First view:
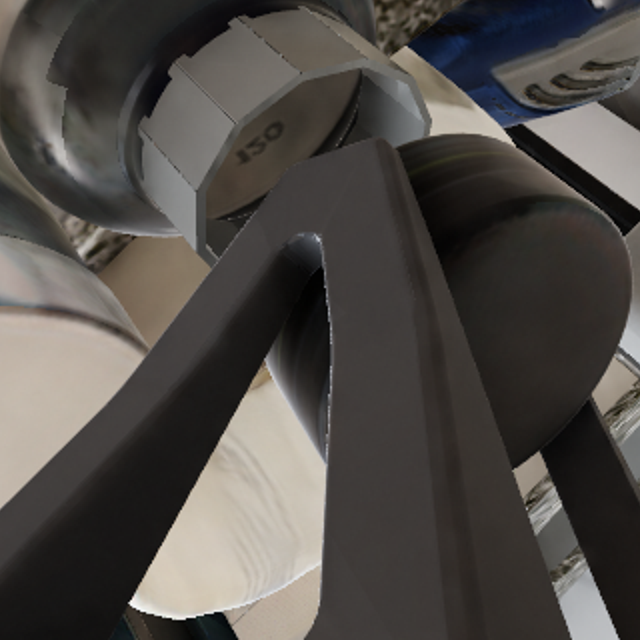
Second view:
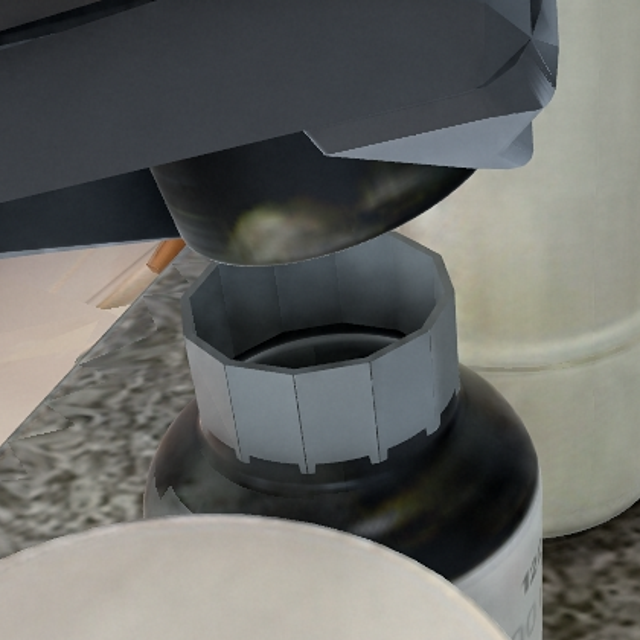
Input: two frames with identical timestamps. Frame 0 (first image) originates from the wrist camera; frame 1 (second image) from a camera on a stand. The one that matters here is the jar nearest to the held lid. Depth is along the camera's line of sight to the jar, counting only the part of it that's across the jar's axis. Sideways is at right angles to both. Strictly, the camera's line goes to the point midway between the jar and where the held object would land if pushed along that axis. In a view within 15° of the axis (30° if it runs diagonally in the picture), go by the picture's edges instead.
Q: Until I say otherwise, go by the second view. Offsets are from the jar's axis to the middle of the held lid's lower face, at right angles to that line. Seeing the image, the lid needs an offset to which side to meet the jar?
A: The left
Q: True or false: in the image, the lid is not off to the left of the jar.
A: True
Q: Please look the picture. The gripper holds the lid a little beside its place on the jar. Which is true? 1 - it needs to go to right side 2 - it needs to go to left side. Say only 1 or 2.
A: 2
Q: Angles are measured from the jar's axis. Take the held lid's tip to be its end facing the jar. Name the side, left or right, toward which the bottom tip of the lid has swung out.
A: right
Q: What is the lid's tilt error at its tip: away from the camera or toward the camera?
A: The tip is off by 1.5° toward the camera.
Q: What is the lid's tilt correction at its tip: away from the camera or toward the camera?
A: The tip needs 1.5° away from the camera.
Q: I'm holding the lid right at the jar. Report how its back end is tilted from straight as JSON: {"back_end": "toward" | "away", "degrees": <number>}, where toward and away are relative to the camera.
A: {"back_end": "away", "degrees": 1.5}
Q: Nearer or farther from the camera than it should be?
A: nearer
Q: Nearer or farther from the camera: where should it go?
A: farther
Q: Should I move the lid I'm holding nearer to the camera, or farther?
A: I should move it farther.
